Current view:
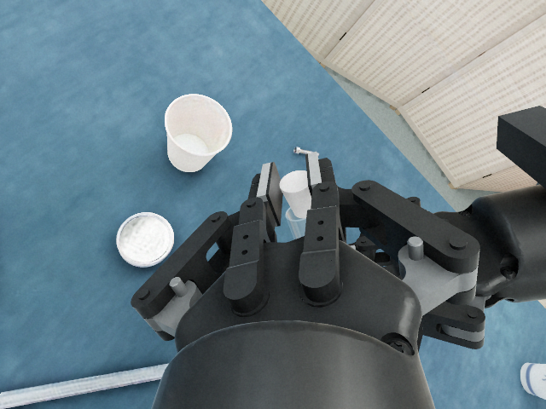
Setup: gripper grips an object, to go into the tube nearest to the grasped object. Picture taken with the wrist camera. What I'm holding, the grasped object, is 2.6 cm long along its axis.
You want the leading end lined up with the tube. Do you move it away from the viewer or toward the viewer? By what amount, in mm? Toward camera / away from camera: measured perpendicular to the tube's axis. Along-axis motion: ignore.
away, 8.1 mm
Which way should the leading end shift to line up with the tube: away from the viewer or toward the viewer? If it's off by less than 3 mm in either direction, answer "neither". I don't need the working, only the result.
away
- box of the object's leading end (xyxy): [294, 202, 316, 219]
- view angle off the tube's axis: 56.4 degrees
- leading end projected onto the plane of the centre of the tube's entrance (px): (306, 215)
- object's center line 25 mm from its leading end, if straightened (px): (295, 178)
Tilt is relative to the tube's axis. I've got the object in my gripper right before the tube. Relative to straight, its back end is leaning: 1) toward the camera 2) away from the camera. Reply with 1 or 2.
1
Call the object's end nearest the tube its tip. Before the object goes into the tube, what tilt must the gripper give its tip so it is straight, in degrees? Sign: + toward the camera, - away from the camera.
+9.0°
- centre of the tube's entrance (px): (299, 210)
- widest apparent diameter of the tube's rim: 27 px
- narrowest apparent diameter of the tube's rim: 15 px
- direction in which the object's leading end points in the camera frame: [0.29, 0.71, 0.64]
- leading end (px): (305, 210)
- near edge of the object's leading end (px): (308, 218)
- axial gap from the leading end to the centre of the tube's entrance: 4.0 mm
